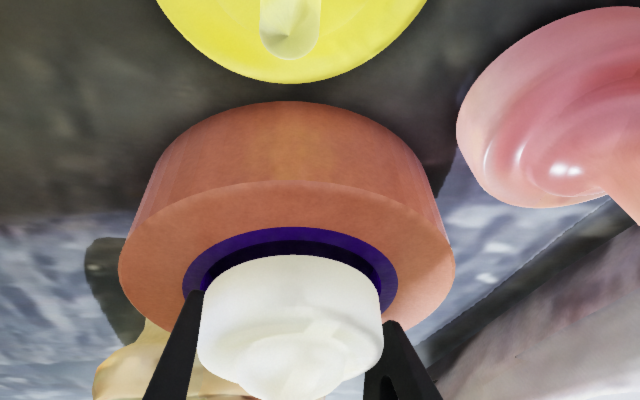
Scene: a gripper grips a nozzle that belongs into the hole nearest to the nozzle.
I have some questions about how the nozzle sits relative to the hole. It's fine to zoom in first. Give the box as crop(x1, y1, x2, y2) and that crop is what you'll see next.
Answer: crop(110, 30, 480, 400)
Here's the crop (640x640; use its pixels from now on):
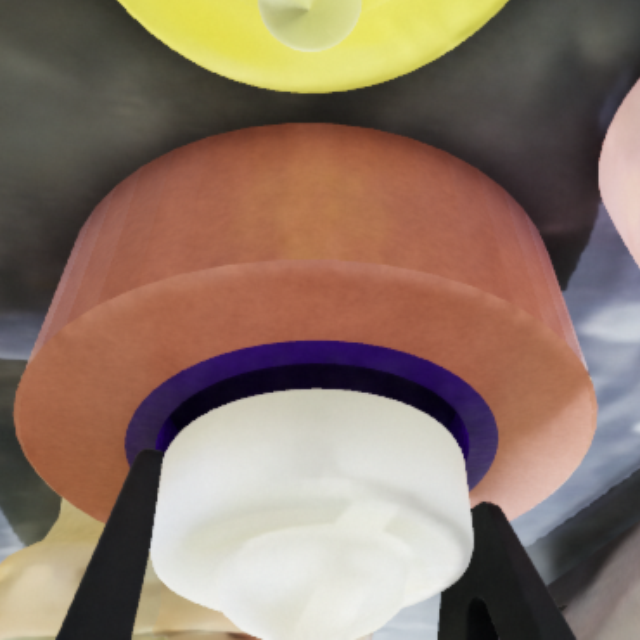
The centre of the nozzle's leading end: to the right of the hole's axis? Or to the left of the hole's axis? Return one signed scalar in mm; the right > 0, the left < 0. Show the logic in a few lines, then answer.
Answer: Leading end at [314, 474], hole at [314, 462]
Gap along the axis ≈ 1.0 mm
Pushed straight in, it lands at [314, 469]
Its miss has a component of 0.1 px to the left
Scale that way ≈ 5.57 px/mm
Offset = 0.1 / 5.57 = 0.0 mm
Final answer: 0.0
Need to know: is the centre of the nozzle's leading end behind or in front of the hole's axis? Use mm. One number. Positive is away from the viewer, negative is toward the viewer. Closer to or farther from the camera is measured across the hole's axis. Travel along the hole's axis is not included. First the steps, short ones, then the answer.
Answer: Leading end at [314, 474], hole at [314, 462]
Gap along the axis ≈ 1.0 mm
Pushed straight in, it lands at [314, 469]
Its miss has a component of 7.1 px away from the viewer
Scale that way ≈ 2.73 px/mm
Offset = 7.1 / 2.73 = 2.6 mm
Final answer: 2.6
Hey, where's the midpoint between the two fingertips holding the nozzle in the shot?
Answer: [323, 490]
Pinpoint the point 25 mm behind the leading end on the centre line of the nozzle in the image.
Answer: [312, 624]
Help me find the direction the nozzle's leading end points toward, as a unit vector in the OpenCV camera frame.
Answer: [-0.04, -0.73, 0.68]
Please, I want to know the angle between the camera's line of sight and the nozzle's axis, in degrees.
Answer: 62 degrees
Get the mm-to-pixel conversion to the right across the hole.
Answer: 5.6
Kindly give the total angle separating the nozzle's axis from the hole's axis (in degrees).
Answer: 0 degrees
